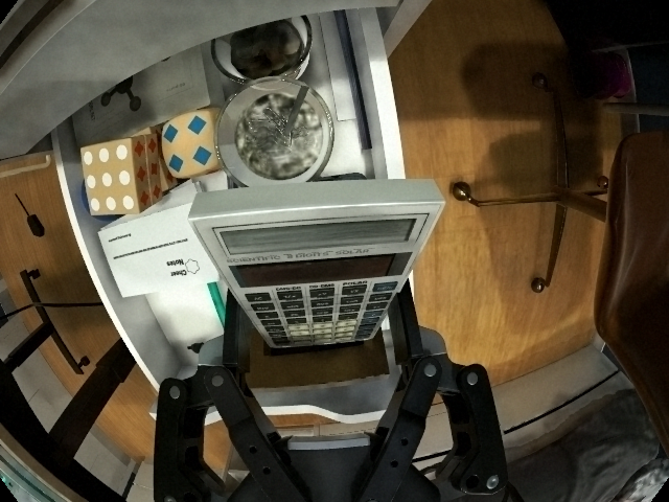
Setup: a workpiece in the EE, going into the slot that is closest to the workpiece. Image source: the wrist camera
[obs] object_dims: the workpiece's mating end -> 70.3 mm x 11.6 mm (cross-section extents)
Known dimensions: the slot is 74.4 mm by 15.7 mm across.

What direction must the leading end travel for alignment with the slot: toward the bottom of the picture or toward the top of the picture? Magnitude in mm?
0.4 mm down
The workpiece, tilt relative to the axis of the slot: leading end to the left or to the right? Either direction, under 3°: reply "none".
Left
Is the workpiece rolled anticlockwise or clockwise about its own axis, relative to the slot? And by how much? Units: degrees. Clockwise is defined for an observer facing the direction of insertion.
0°
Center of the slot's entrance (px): [312, 341]
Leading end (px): [321, 337]
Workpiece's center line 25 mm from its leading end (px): [320, 326]
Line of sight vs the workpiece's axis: 16°
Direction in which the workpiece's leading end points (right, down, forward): [-0.03, 0.55, 0.83]
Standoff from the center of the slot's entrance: 9.5 mm
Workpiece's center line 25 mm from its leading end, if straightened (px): [314, 326]
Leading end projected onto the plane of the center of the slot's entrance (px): [323, 340]
